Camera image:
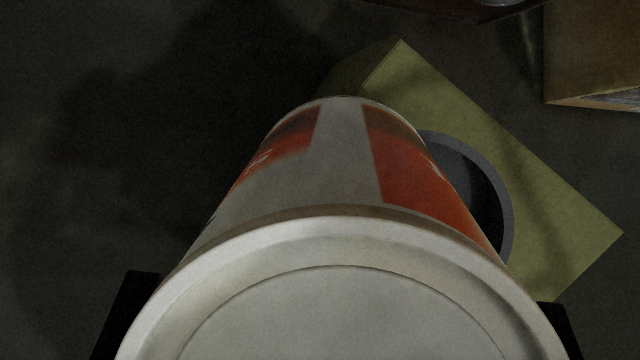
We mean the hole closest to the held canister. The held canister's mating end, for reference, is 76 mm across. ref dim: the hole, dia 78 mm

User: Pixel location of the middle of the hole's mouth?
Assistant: [409, 230]

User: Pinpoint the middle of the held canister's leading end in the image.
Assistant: [342, 186]

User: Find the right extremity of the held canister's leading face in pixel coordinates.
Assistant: [434, 180]

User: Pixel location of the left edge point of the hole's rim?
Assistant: [318, 235]

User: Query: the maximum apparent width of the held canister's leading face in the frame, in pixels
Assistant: 183

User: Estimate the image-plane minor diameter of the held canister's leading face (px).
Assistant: 177

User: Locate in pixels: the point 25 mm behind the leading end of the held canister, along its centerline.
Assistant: [342, 202]

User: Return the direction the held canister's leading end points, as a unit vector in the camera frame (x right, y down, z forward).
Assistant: [0.03, -0.22, 0.97]

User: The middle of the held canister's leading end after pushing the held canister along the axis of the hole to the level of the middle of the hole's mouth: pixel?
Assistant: [342, 185]

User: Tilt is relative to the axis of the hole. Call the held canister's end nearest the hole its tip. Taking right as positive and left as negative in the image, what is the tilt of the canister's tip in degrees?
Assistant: -1.8°

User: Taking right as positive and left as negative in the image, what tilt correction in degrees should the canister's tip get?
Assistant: 1.8°

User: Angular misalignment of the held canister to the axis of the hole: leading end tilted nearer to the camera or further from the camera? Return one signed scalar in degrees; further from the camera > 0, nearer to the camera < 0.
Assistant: 0.9

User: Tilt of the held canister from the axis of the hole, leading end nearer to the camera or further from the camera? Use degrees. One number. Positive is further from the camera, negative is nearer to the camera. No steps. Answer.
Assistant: 0.9

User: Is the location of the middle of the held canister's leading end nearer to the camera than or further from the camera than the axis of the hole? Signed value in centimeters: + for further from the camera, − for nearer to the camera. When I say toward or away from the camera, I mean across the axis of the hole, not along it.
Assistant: -2.12

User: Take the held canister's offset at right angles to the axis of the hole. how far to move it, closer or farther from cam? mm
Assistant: farther, 21.2 mm
